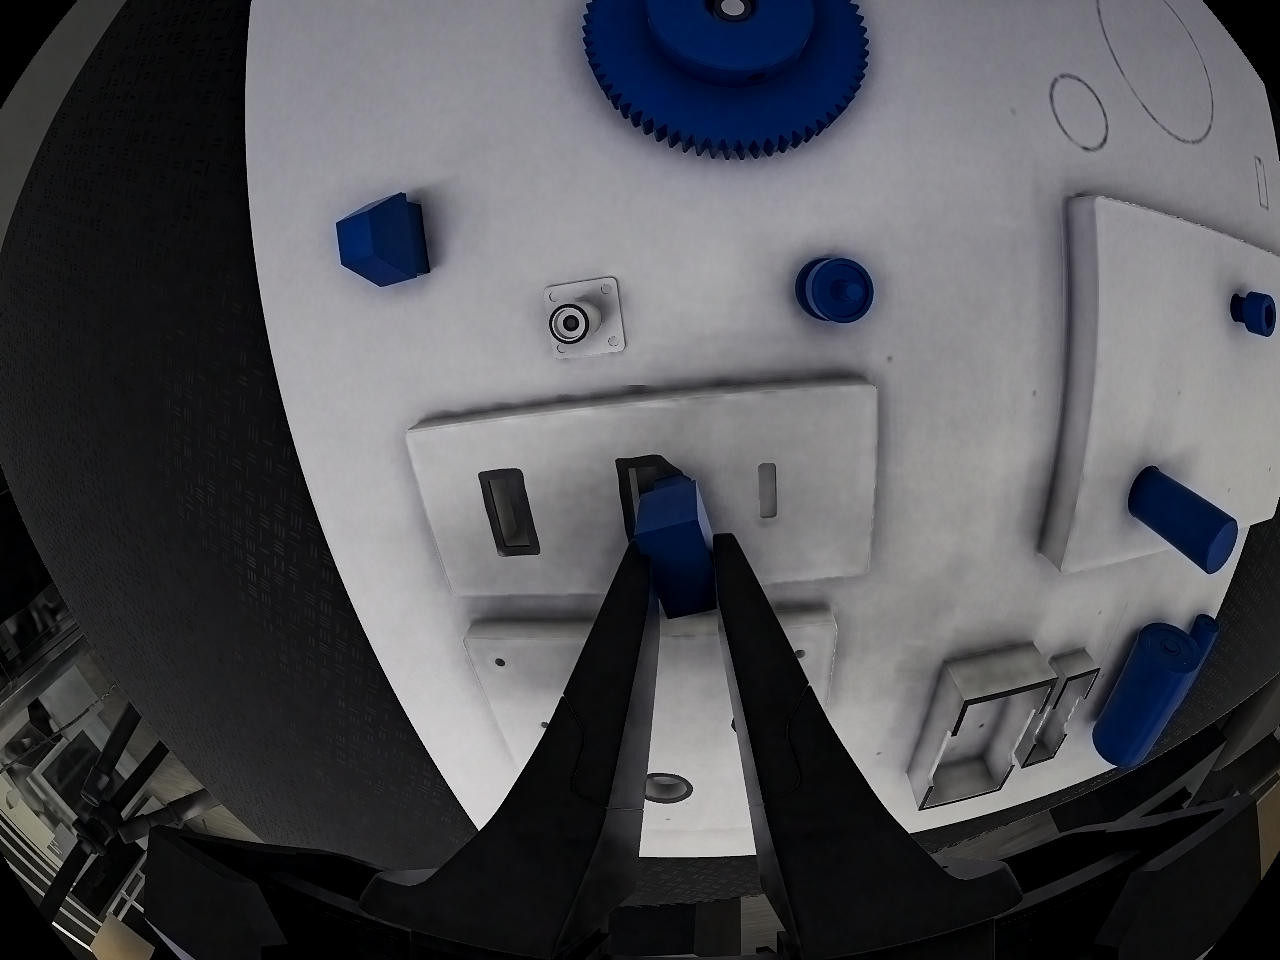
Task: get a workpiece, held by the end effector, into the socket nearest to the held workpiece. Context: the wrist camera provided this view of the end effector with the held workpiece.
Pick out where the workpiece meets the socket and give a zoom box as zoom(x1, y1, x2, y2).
zoom(590, 440, 750, 600)
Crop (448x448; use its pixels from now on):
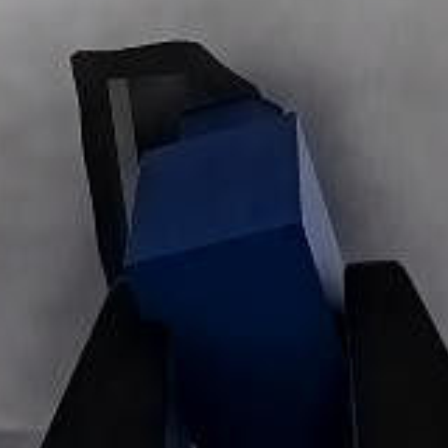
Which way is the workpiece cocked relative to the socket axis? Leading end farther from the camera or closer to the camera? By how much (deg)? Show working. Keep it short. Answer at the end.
Leading end at x=258, y=185
20 mm back along its center line: x=257, y=319
If it were straight, that would be at x=251, y=305
The difference has a component of 14.4 px farther from the camera
At about 12.17 px/mm, that's 14.4 / 12.17 = 1.2 mm
Its back end leans asin(1.2 / 20) = 3° that way, so its leading end points closer to the camera
Answer: 3° closer
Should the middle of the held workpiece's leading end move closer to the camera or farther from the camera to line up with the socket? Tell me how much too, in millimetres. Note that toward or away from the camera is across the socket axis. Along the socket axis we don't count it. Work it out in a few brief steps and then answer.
Leading end at x=258, y=185, socket at x=176, y=176
Gap along the axis ≈ 2.5 mm
Pushed straight in, it lands at x=258, y=172
Its miss has a component of 12.8 px closer to the camera
Scale that way ≈ 10.67 px/mm
Offset = 12.8 / 10.67 = 1.2 mm
Answer: 1.2 mm farther
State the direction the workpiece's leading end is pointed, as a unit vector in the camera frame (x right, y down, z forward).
[0.07, -0.43, 0.90]
